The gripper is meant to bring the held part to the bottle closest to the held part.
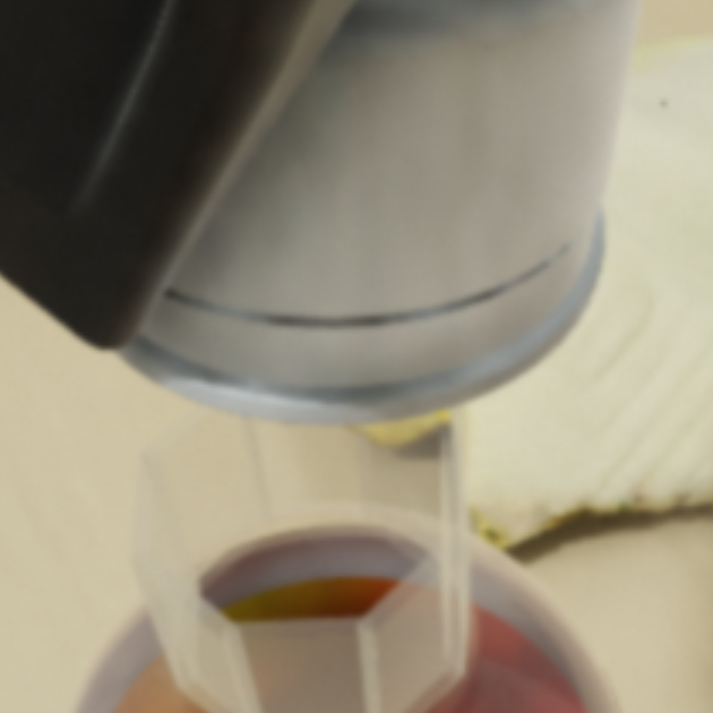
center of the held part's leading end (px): (334, 224)
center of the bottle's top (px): (295, 491)
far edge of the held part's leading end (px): (307, 78)
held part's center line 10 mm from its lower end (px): (330, 88)
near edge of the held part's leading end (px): (368, 428)
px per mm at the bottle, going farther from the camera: 10.9
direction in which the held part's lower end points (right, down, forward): [0.05, 0.49, 0.87]
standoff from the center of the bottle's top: 21.9 mm
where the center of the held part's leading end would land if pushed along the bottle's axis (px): (358, 454)
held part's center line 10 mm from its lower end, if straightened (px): (318, 85)
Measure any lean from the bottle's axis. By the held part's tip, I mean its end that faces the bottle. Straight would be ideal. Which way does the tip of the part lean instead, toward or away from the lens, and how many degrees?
Away from the lens, 2.0°
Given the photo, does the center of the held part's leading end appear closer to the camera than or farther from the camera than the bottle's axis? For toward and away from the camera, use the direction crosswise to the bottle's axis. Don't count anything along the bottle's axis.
farther
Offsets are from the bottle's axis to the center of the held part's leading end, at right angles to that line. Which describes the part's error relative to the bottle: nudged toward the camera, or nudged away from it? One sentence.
It's nudged away from the camera.
